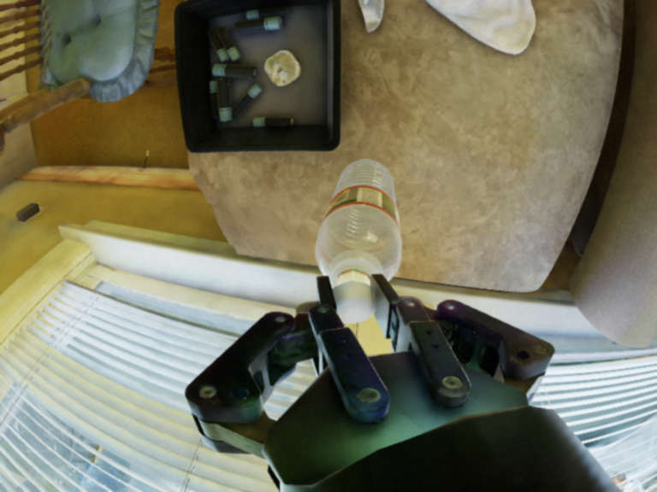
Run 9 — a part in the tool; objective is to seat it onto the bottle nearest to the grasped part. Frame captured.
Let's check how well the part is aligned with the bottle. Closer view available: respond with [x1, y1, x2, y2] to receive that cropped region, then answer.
[290, 240, 390, 340]
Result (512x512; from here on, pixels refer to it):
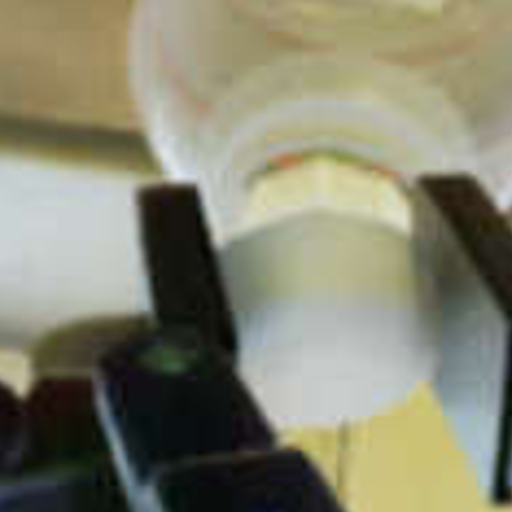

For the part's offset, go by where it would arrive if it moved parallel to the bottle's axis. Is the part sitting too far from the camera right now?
No

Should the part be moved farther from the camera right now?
Yes

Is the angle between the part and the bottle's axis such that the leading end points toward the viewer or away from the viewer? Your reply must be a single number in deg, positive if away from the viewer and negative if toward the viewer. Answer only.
-11

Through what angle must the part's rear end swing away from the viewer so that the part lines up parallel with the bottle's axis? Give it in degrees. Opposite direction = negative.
-11

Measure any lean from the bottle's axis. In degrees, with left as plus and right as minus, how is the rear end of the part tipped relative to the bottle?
-14°

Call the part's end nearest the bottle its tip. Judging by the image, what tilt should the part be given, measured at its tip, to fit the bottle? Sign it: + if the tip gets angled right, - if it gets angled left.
14°

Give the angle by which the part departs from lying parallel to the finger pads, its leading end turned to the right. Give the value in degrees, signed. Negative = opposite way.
1

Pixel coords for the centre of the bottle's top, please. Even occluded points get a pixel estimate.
(323, 272)

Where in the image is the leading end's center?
(309, 290)

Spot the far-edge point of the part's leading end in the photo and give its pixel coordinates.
(294, 360)

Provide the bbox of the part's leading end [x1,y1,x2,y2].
[184, 211, 430, 359]

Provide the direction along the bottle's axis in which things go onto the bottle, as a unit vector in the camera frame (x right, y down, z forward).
[0.15, -0.53, 0.83]

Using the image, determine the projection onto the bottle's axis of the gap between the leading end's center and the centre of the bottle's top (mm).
7.3 mm

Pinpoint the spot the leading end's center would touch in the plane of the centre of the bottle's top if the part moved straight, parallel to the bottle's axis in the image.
(314, 249)

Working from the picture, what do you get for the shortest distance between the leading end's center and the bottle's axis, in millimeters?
3.6 mm
